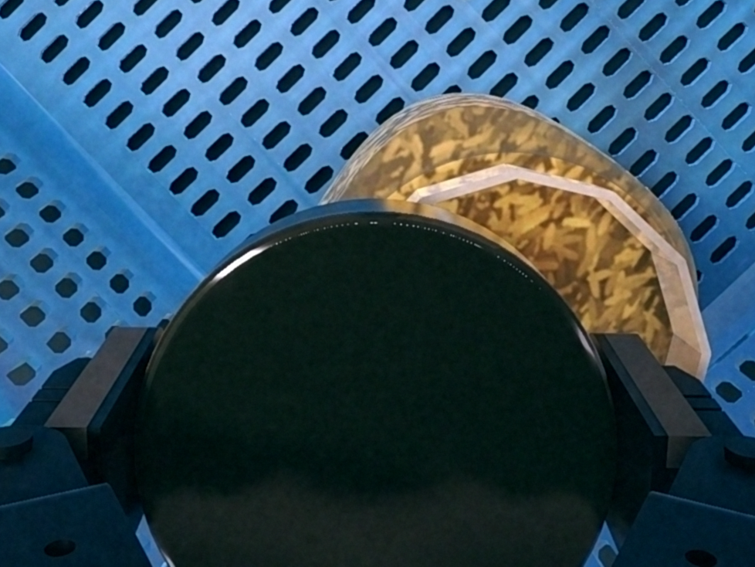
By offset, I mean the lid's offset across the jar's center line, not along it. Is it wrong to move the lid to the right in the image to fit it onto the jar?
No
